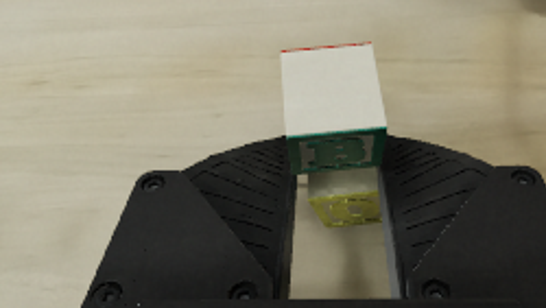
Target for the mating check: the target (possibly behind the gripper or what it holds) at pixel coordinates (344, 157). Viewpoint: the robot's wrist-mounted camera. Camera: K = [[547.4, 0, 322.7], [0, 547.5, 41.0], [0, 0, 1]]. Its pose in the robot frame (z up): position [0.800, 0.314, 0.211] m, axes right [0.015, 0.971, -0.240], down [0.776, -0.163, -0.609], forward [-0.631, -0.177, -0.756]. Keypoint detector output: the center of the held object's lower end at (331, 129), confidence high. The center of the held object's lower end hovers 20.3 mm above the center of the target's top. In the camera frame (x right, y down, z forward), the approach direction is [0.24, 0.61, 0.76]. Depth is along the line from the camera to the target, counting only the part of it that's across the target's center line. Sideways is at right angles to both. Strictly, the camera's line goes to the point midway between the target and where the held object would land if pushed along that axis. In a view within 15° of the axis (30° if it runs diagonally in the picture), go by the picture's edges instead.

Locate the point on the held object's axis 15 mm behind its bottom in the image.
(331, 109)
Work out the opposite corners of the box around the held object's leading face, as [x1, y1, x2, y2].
[286, 87, 380, 175]
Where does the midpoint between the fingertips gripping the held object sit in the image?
(333, 129)
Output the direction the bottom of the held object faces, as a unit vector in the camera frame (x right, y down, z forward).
[0.02, 0.56, 0.83]
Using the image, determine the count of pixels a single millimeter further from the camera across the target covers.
2.4
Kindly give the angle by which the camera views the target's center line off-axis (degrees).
29°
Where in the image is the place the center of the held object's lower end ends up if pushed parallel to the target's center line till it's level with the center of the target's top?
(344, 156)
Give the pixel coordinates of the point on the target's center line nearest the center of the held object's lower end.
(332, 130)
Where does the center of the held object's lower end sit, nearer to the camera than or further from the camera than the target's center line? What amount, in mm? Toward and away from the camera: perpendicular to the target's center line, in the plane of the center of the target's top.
further, 0.5 mm
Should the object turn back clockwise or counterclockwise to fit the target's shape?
clockwise
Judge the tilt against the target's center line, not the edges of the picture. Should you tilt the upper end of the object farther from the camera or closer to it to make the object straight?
farther
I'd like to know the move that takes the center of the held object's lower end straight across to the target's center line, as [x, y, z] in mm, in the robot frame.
[0.4, 0.2, 0.0]
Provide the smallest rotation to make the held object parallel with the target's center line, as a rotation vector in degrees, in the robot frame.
[13, -5, 0]
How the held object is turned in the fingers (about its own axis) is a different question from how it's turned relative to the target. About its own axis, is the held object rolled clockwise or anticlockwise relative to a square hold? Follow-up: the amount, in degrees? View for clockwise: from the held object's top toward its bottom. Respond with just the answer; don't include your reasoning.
anticlockwise, 5°
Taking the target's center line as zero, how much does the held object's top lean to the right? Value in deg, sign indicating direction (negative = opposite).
10
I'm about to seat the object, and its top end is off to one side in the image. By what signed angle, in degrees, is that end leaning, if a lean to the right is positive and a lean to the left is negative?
10°
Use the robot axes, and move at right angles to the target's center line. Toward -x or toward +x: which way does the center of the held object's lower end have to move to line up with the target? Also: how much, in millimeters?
+x, 0.4 mm
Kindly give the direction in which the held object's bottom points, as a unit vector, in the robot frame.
[-0.08, -0.22, -0.97]
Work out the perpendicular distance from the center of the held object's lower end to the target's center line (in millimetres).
0.5 mm
